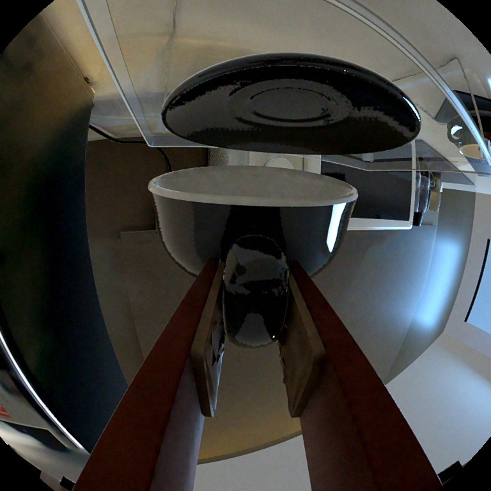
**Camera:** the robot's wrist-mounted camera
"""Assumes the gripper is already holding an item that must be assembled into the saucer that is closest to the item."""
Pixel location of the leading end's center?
(253,172)
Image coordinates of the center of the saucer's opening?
(291,131)
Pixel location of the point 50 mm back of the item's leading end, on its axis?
(250,257)
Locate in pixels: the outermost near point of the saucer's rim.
(308,67)
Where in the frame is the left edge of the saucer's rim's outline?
(179,134)
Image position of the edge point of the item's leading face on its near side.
(235,192)
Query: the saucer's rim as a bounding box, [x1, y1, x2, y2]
[167, 68, 414, 154]
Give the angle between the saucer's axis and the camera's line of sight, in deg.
73°
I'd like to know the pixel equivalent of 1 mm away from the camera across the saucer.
0.5
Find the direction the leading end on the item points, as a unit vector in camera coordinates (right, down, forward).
[0.03, -0.90, -0.43]
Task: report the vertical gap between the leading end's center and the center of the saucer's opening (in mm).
29.8 mm
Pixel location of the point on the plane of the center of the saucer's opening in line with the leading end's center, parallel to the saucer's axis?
(254,119)
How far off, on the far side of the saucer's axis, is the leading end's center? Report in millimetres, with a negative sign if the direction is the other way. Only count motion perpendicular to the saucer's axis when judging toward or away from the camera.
-20.3
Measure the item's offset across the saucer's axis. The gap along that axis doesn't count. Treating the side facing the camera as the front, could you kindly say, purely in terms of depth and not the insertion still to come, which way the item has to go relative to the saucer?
Toward the back
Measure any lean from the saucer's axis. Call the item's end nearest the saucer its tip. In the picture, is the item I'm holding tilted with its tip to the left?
No
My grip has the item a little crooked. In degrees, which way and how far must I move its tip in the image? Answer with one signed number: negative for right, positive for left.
2°
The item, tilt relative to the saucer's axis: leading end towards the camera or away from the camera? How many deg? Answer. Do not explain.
towards, 12°
